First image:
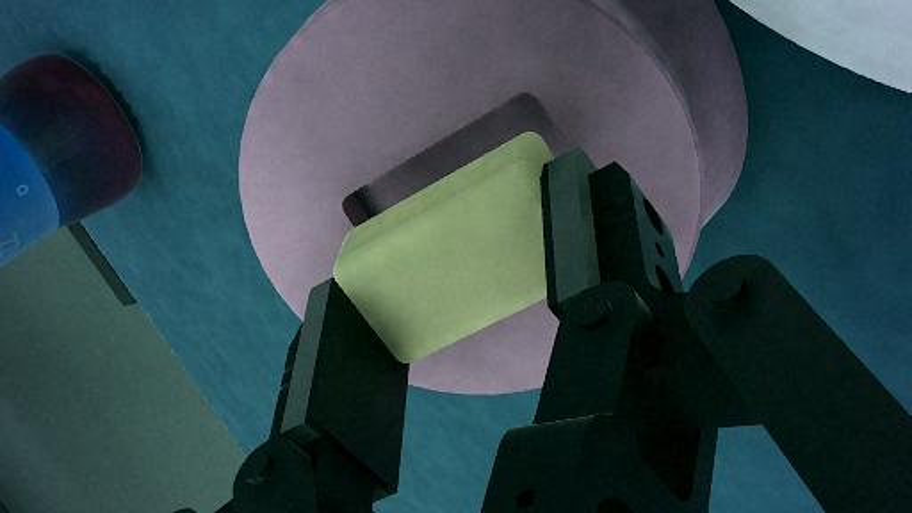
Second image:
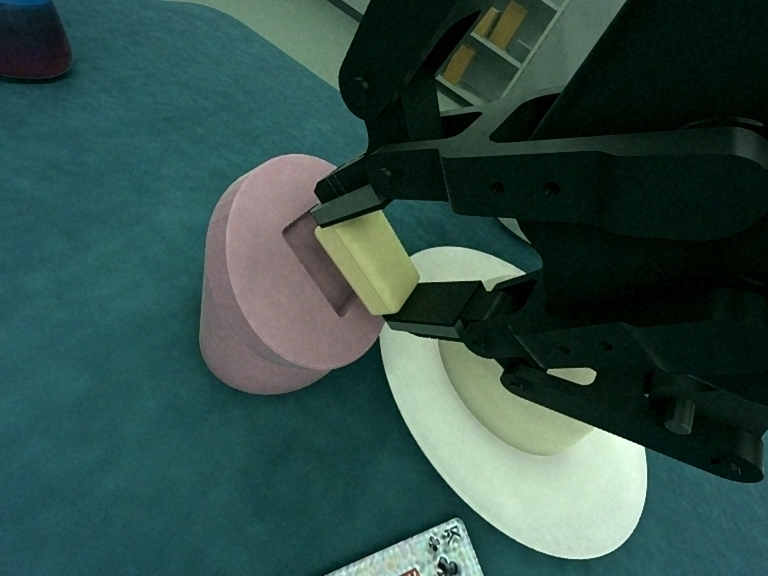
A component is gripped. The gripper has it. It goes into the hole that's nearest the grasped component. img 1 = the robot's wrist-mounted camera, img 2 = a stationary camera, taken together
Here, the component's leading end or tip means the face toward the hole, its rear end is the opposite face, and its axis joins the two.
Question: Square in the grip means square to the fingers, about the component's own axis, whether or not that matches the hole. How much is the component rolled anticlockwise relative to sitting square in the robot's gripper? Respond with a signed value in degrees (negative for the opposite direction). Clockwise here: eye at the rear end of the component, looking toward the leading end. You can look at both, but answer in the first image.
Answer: 0
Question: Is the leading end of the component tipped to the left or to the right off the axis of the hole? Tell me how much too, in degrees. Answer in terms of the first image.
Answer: 0 degrees
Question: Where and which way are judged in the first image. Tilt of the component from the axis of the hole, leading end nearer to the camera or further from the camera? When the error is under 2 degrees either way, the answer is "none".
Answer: Nearer
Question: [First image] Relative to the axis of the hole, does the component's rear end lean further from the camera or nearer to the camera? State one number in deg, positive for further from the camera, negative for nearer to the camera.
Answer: 5
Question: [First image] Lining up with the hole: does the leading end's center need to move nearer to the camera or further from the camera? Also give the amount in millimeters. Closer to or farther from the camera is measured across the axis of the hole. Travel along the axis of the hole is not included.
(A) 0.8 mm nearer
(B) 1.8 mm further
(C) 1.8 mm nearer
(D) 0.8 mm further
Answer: B
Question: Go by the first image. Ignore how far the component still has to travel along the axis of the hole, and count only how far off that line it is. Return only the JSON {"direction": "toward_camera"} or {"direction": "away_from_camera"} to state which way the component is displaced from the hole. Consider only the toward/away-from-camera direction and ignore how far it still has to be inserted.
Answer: {"direction": "toward_camera"}
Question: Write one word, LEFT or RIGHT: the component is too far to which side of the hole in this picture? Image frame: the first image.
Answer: RIGHT
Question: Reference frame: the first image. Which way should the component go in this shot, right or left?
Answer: It should go left.
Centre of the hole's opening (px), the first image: [466, 203]
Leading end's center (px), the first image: [471, 229]
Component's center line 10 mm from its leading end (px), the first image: [464, 258]
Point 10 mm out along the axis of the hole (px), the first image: [461, 225]
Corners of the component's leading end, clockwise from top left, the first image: [341, 232], [534, 123], [606, 227], [415, 323]
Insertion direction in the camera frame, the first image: [0.10, -0.46, 0.88]
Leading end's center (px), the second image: [358, 260]
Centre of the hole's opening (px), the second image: [330, 261]
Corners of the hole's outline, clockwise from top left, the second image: [279, 232], [319, 199], [369, 283], [341, 321]
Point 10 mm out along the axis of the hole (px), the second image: [347, 257]
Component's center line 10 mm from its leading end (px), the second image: [375, 255]
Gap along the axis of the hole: 14.5 mm
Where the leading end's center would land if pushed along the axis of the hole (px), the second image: [333, 265]
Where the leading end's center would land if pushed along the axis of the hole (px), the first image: [477, 197]
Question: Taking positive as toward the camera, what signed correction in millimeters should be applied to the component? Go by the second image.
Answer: +1.1 mm
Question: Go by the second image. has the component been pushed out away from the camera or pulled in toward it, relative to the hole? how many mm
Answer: pushed out away from the camera, 1.1 mm
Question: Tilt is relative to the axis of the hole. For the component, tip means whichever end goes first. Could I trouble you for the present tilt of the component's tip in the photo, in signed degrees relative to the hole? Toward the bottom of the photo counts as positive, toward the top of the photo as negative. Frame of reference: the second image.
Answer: +2°
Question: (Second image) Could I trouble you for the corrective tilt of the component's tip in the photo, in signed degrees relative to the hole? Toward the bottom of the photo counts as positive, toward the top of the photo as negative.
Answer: -2°
